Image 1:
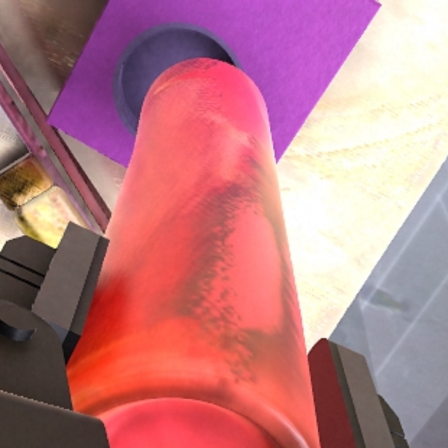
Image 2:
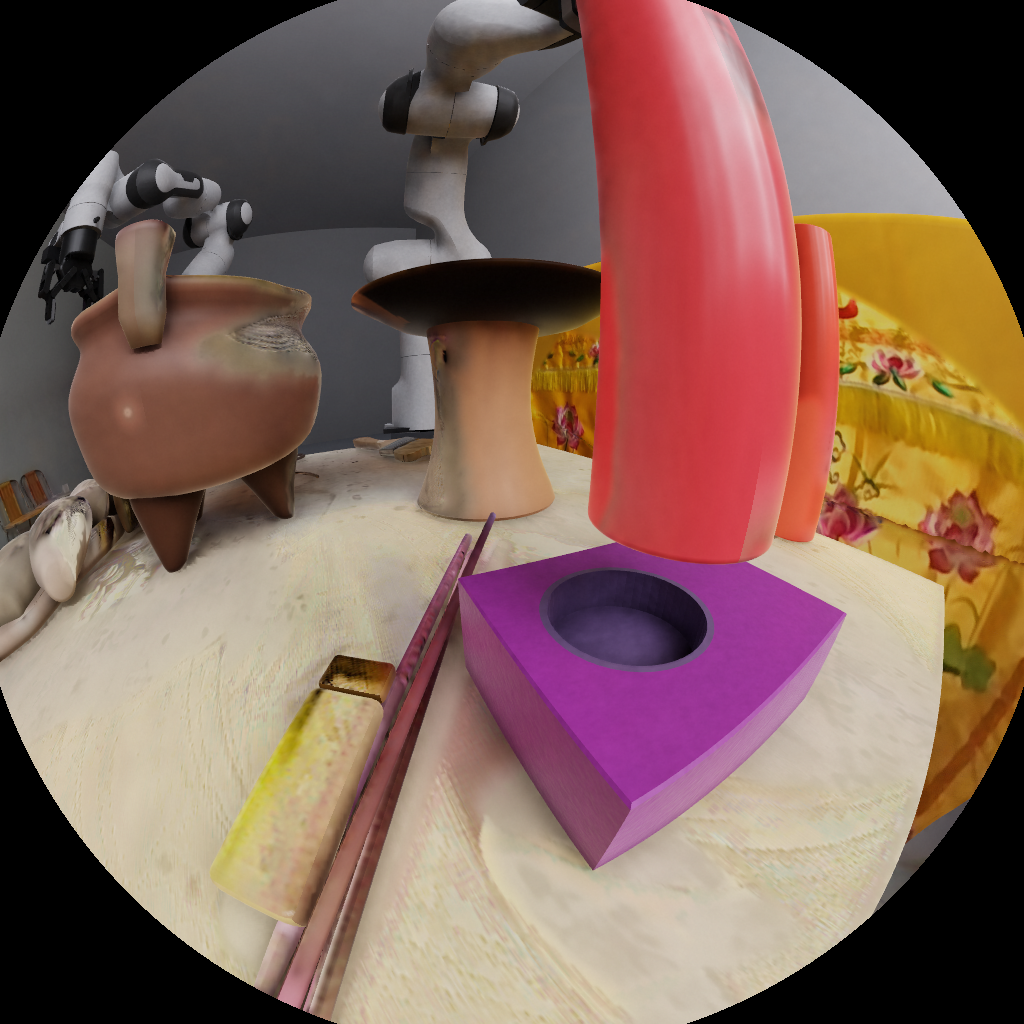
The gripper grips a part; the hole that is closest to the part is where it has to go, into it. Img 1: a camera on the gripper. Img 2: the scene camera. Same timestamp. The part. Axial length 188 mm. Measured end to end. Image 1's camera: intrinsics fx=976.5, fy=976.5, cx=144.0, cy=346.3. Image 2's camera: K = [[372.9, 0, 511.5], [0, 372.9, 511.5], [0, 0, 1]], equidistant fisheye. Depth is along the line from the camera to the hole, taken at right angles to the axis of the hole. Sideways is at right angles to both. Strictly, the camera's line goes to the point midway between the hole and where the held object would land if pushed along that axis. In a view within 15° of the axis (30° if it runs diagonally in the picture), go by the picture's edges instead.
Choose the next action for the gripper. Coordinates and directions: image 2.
Shift the part 7.9 mm to the left and 4.3 mm away from the viewer. Then slide it straight in.
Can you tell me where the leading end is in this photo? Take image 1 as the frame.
(204, 121)
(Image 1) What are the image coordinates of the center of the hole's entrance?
(179, 91)
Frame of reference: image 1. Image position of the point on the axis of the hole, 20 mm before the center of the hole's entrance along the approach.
(175, 107)
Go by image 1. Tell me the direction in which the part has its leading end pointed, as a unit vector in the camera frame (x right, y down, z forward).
[0.09, -0.46, 0.88]
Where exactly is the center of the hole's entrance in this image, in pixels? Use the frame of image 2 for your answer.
(628, 609)
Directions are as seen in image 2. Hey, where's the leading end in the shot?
(679, 524)
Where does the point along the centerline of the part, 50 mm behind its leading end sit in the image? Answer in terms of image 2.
(693, 262)
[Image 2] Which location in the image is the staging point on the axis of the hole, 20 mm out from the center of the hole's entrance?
(640, 530)
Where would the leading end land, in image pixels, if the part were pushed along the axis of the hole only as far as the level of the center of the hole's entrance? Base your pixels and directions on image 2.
(659, 626)
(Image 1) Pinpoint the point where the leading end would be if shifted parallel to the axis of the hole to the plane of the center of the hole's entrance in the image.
(206, 100)
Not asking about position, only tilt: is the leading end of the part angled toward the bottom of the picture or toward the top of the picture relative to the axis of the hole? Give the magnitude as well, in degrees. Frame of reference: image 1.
down, 1.2°
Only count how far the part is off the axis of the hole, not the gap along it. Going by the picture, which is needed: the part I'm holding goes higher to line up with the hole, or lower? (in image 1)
higher
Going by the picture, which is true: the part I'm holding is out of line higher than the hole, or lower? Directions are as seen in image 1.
lower
